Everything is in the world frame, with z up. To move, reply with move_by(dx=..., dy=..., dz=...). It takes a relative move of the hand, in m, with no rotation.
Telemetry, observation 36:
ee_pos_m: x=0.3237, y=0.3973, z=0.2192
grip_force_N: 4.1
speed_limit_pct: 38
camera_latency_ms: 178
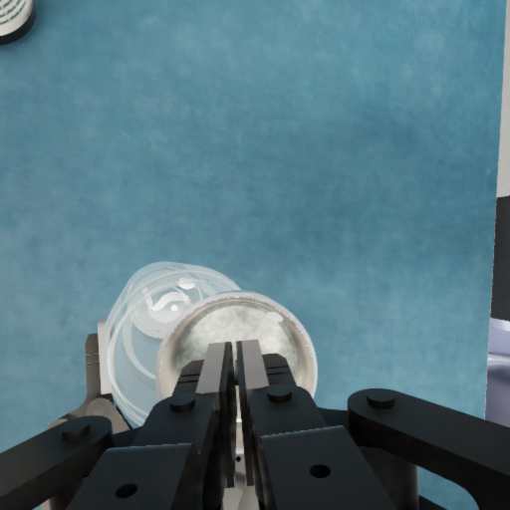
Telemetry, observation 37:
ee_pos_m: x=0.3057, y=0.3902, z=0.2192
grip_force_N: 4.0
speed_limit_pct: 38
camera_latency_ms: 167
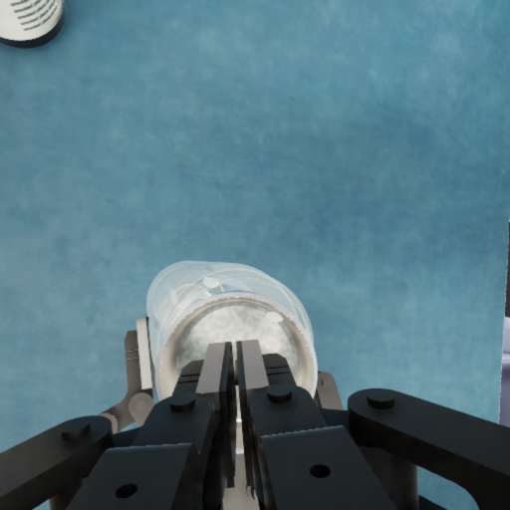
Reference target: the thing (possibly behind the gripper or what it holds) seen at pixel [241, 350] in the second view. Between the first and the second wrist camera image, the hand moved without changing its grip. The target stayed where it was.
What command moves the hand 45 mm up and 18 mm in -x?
move_by(dx=-0.0180, dy=0.0000, dz=0.0450)
